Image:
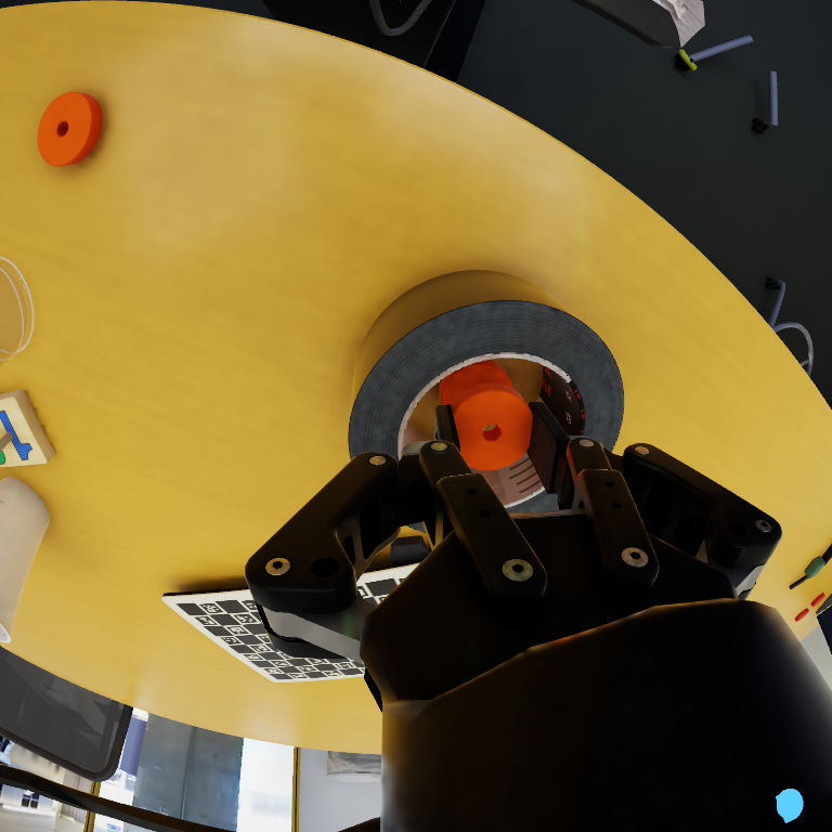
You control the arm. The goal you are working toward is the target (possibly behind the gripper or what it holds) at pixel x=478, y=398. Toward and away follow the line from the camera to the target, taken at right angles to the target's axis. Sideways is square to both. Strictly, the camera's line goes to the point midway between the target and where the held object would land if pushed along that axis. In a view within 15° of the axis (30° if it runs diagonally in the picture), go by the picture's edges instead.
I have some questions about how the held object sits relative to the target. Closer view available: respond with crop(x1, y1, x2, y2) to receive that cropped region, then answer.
crop(360, 310, 570, 520)
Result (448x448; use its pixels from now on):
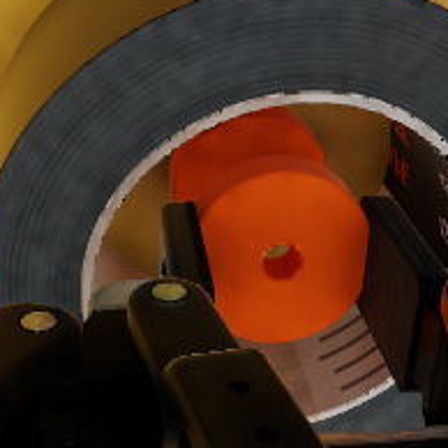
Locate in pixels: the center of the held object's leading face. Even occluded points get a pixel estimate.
(273, 240)
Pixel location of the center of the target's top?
(252, 188)
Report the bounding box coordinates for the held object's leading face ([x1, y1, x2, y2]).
[182, 154, 361, 318]
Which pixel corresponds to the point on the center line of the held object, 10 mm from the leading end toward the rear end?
(282, 262)
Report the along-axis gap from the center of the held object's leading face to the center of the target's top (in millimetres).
28.0 mm
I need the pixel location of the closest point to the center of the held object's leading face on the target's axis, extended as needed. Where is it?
(282, 258)
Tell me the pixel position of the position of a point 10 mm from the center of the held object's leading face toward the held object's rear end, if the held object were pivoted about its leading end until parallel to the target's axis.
(285, 269)
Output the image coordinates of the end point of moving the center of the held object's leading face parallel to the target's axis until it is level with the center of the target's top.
(244, 171)
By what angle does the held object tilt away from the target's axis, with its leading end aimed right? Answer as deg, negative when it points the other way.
0
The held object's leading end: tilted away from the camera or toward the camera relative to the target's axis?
away
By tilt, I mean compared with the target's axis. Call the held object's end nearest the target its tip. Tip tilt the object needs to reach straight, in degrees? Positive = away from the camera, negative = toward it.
-9°
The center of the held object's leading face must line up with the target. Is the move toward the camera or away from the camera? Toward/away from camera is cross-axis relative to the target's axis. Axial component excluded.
away
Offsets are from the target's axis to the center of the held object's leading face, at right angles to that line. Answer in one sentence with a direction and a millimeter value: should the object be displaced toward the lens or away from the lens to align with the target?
It should be displaced 5.2 mm away from the lens.
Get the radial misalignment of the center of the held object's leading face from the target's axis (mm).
5.2 mm
